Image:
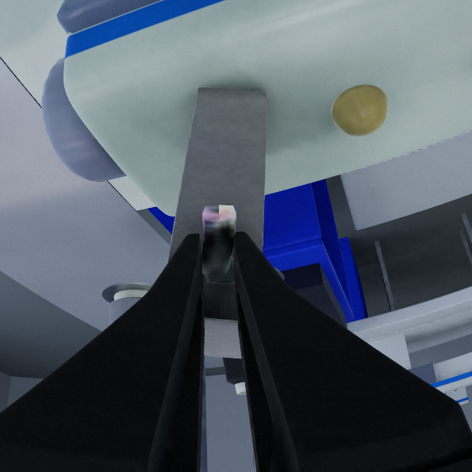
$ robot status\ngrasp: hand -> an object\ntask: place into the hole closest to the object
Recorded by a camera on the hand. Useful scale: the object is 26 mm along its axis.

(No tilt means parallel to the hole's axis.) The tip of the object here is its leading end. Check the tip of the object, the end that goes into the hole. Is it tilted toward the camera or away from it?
Toward the camera

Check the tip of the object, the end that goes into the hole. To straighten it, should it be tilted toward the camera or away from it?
Away from it

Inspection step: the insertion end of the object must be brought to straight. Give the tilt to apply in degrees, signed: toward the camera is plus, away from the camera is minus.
-3°

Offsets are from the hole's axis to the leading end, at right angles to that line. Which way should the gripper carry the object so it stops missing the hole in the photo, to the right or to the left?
It should carry it to the right.

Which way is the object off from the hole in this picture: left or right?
left
